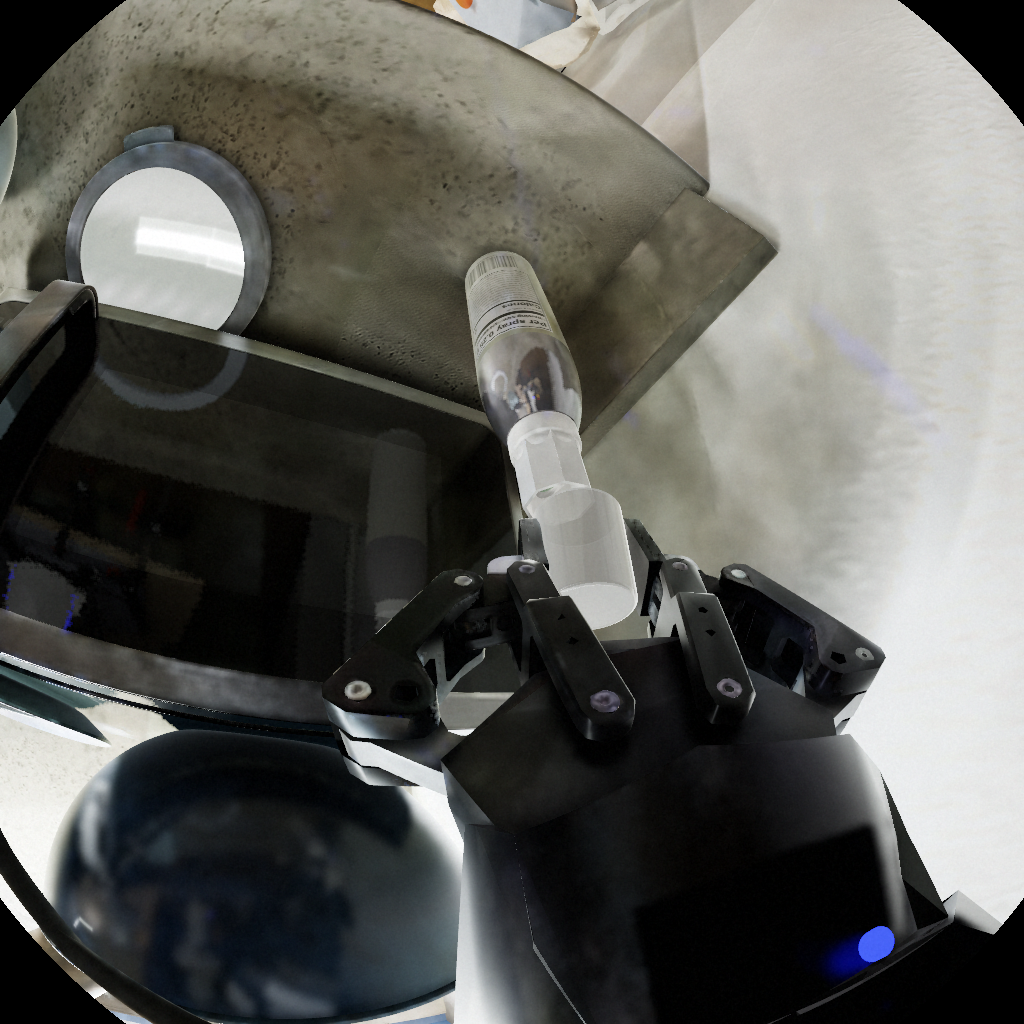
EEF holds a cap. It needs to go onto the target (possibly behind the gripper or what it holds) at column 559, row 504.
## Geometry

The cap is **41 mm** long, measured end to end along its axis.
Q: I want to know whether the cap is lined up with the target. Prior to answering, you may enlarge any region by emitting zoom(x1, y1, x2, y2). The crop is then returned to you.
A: zoom(460, 450, 660, 650)
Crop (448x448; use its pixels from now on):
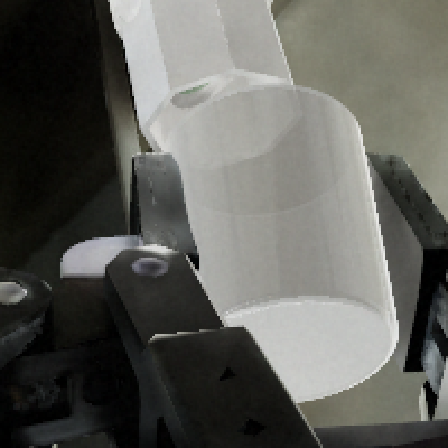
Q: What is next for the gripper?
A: Swing the cap's rear end 5° right and 8° farther from the camera, pivoting on its leading end. Shift the cap 5.4 mm left. Then slide it straight on.
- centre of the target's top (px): (222, 122)
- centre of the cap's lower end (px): (262, 155)
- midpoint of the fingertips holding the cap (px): (263, 206)
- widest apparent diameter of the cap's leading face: 201 px
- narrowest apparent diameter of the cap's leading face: 132 px
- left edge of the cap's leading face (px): (164, 174)
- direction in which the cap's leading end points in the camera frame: [-0.02, -0.74, 0.67]
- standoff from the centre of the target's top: 7.8 mm
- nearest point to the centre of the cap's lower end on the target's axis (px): (231, 157)
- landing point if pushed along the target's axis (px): (253, 120)
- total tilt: 9°
